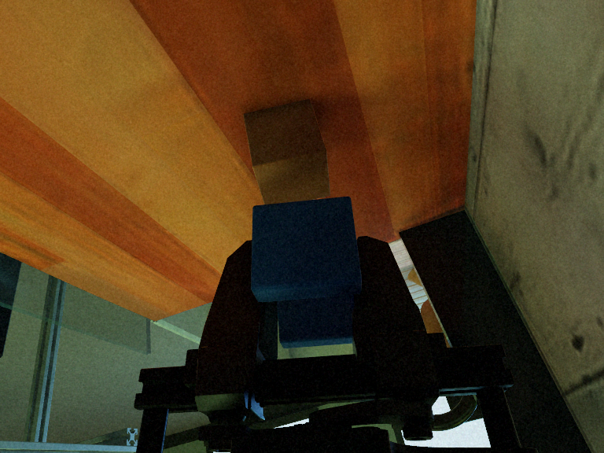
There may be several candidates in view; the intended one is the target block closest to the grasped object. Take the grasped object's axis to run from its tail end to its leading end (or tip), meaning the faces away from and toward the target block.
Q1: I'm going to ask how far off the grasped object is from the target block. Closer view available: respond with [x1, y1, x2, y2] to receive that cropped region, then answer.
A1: [170, 100, 460, 390]
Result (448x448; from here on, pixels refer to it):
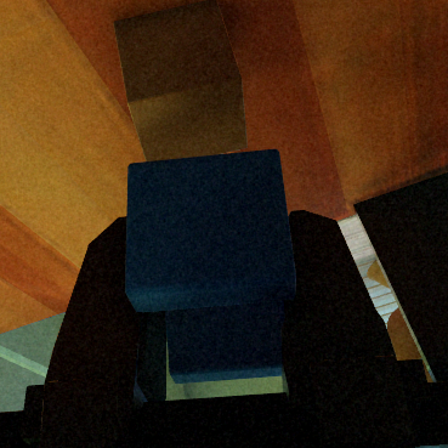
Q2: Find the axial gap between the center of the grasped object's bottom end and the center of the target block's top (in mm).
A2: 31.3
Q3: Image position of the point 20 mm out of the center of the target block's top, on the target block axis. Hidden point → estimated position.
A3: [207, 189]
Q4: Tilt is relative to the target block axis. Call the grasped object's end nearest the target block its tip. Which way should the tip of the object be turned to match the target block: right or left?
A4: Left
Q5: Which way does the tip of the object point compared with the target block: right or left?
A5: Right
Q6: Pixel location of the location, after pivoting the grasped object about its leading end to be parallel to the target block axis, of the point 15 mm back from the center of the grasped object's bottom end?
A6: [230, 284]
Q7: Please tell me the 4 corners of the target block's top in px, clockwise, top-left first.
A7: [125, 102], [243, 76], [249, 148], [148, 172]
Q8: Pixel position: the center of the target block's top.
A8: [192, 127]
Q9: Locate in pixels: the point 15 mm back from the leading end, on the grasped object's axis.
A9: [220, 286]
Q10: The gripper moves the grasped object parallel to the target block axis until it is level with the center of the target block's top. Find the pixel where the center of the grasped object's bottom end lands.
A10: [191, 125]
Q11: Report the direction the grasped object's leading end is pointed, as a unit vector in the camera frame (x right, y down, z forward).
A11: [-0.05, -0.85, 0.53]
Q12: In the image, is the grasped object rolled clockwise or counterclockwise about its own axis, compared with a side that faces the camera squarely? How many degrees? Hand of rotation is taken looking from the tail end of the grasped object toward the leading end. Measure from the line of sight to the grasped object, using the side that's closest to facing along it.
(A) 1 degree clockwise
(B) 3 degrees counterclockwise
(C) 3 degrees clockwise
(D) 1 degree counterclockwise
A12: B
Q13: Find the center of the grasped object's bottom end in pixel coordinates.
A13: [216, 227]
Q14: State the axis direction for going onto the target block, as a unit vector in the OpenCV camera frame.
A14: [-0.20, -0.82, 0.54]
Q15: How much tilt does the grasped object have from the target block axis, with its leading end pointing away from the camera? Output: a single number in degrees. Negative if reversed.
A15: 0
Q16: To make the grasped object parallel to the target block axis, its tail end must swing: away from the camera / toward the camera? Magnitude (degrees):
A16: 0 degrees
